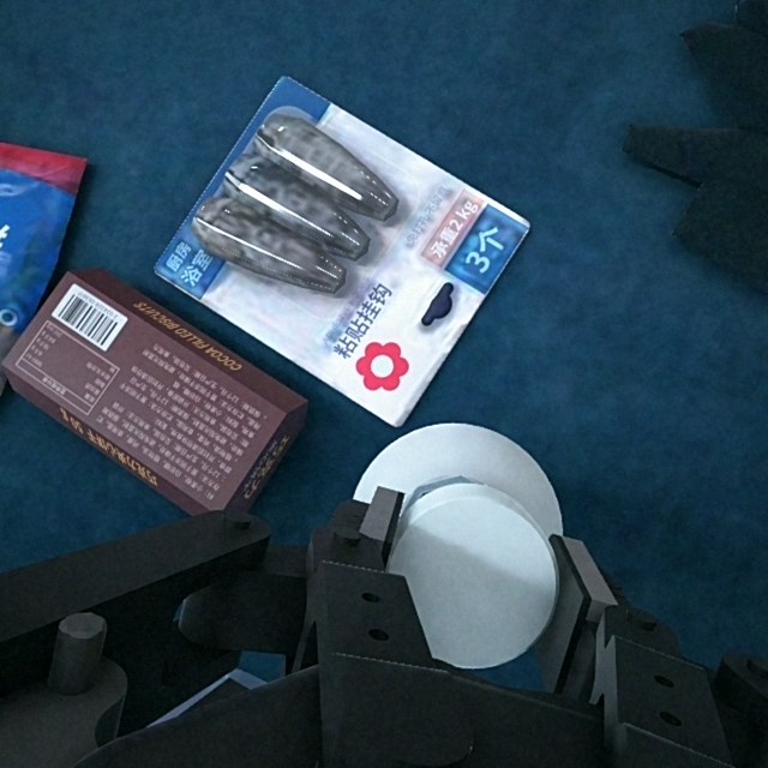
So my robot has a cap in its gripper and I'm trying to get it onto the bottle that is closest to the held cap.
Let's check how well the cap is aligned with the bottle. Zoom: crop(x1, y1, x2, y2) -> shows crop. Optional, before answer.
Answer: crop(310, 420, 610, 720)
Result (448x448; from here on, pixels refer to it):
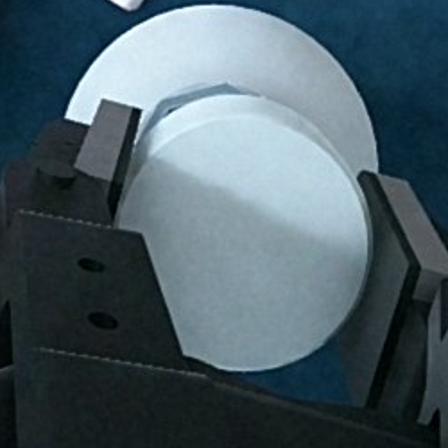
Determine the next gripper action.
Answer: Swing the cap's rear end 9° up in the image, pivoting on its leading end. Shift the cap 2.7 mm left and 5.3 mm up in the image. Then guide it straight on.
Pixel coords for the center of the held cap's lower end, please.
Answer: [235, 211]
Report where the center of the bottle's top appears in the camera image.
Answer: [216, 173]
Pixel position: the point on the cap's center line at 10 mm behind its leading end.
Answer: [238, 227]
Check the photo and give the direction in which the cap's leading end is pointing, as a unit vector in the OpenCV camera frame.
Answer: [0.07, 0.03, 1.00]
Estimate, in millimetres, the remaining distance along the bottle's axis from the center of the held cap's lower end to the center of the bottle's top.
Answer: Can't tell exactly from nearly end-on: about 0 to 18 mm. A side view would help.
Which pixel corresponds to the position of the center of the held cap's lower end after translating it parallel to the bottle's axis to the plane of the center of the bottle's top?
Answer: [233, 206]
